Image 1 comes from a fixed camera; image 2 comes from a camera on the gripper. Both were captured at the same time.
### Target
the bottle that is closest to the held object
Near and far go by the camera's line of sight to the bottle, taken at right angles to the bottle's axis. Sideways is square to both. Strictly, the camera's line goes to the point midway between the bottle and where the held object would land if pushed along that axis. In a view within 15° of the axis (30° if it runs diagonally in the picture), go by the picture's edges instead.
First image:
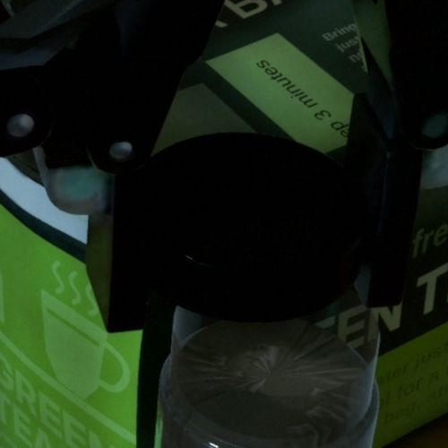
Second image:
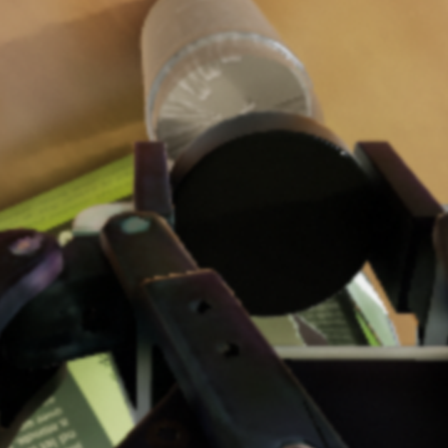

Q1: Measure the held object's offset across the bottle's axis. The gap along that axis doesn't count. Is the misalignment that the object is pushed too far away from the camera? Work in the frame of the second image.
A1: Yes
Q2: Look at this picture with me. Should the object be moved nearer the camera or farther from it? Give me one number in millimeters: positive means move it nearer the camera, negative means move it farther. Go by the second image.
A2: +12.7 mm
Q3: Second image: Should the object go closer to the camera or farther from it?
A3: Closer
